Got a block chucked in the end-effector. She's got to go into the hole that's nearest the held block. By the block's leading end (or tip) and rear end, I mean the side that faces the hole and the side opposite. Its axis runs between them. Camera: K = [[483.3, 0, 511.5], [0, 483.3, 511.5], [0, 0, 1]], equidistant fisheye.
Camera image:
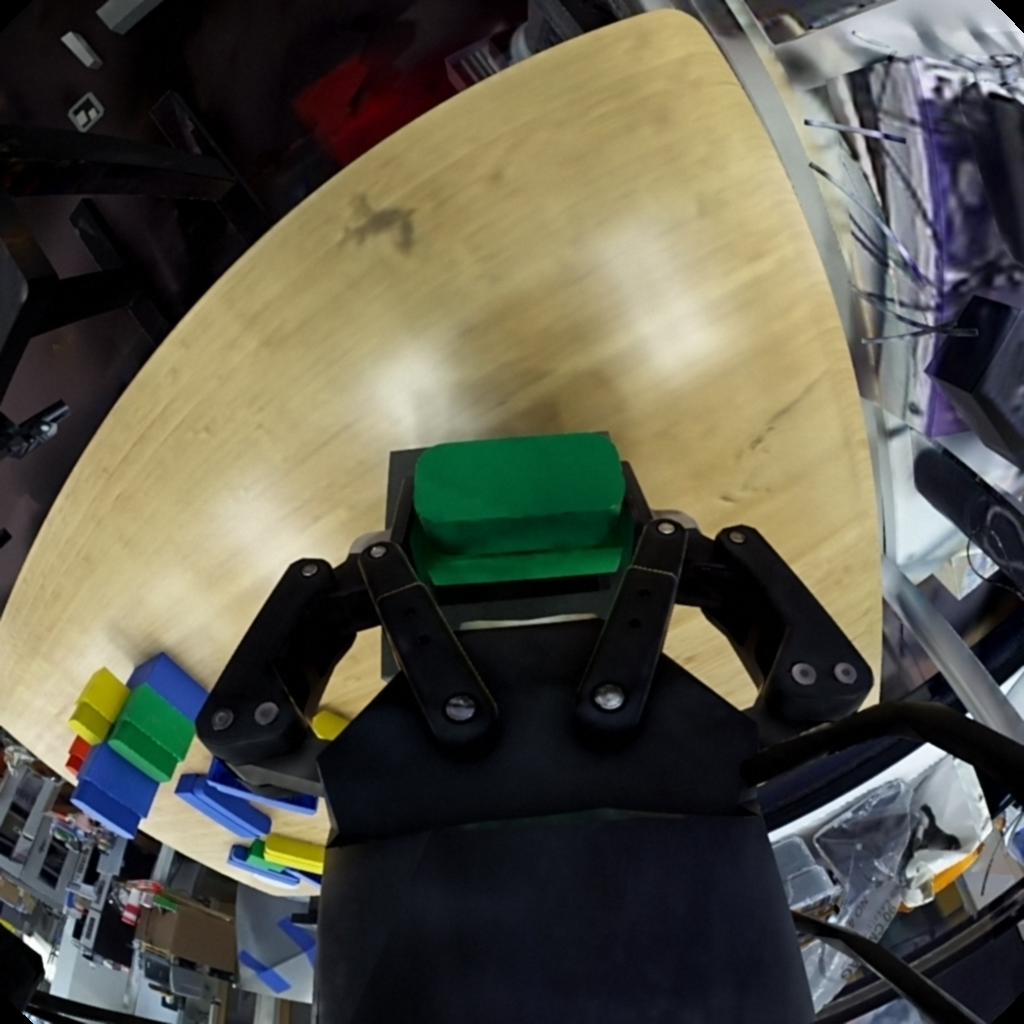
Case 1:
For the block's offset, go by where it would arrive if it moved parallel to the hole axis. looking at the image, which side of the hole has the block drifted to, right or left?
right
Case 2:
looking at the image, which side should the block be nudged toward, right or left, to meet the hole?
left
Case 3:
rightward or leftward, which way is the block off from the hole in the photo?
rightward
